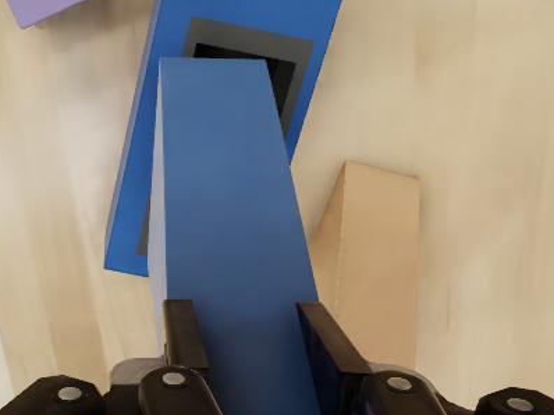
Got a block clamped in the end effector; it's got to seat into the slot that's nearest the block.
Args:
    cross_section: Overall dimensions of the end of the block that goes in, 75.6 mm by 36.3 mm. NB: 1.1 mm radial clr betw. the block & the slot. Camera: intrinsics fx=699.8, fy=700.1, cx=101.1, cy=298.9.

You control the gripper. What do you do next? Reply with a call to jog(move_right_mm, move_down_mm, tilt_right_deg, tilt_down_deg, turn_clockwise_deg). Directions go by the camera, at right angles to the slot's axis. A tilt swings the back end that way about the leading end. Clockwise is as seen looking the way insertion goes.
jog(9.5, 0.5, 0, 1, 9)
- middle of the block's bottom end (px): [202, 167]
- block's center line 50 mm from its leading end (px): [221, 202]
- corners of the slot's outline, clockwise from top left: [196, 41], [296, 63], [239, 254], [149, 236]
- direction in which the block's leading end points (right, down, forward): [0.02, -0.38, 0.92]
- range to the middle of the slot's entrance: 28.6 cm

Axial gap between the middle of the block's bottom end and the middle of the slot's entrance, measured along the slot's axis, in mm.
Hard to tell from nearly end-on: probably 14 to 43 mm. A side view would settle it.
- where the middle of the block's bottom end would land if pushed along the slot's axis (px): [195, 153]
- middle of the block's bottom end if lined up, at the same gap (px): [228, 168]
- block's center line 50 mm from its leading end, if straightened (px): [221, 206]
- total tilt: 1 deg
